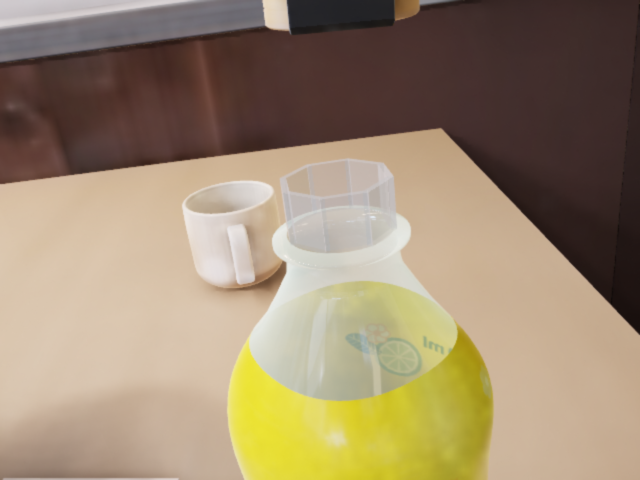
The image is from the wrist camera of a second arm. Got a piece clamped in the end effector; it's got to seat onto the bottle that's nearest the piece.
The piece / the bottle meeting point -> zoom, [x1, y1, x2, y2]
[220, 0, 510, 290]
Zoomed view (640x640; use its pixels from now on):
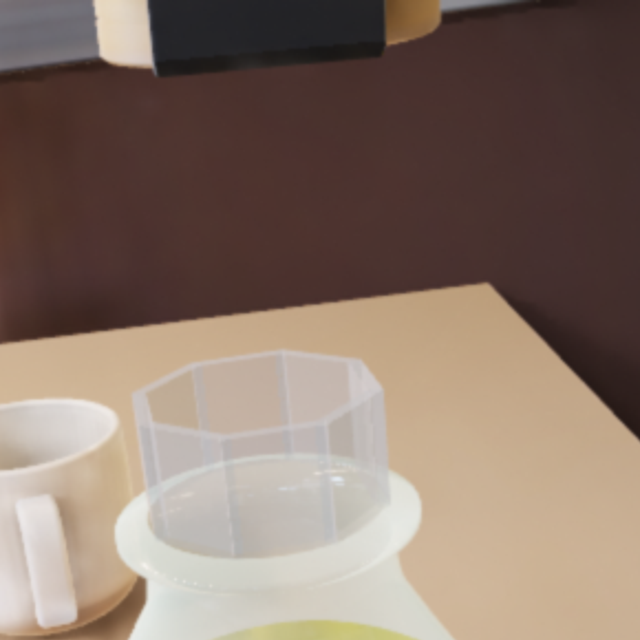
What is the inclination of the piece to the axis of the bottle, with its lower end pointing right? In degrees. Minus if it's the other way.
-1
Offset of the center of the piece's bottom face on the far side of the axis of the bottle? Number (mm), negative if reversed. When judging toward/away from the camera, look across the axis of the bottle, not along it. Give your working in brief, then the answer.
Lower end at [269, 42], bottle at [254, 391]
Gap along the axis ≈ 32.6 mm
Pushed straight on, it lands at [299, 374]
Its miss has a component of 12.4 px away from the camera
Scale that way ≈ 3.23 px/mm
Offset = 12.4 / 3.23 = 3.8 mm
Answer: 3.8
